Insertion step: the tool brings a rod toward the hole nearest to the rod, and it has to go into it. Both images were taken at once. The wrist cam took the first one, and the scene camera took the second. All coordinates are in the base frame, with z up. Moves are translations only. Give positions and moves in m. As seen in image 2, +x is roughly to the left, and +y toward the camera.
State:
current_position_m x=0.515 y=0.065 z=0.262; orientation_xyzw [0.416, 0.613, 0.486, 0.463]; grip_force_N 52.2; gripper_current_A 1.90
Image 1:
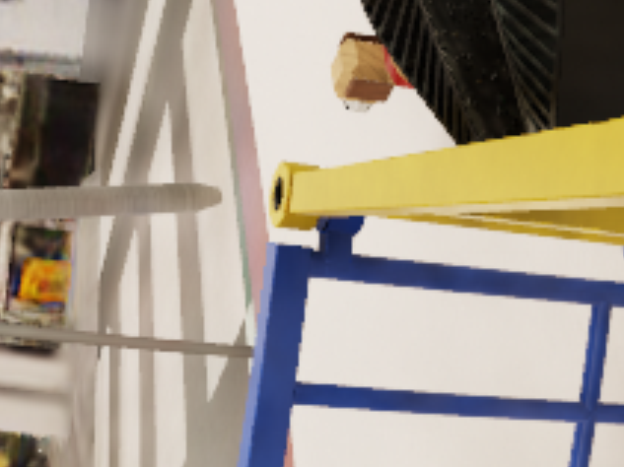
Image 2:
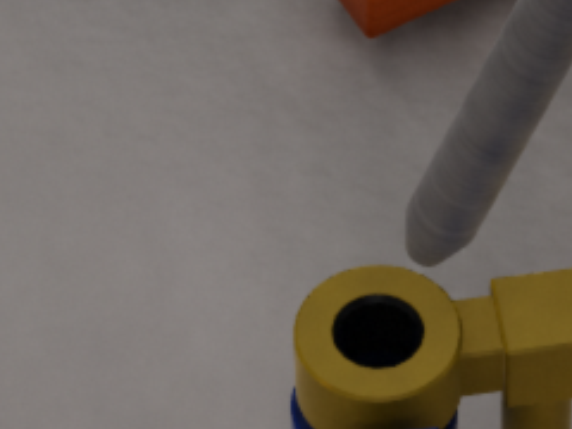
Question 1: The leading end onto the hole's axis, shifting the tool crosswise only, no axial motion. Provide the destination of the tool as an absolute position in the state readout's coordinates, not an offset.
x=0.519 y=0.064 z=0.262
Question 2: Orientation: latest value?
[0.416, 0.613, 0.486, 0.463]
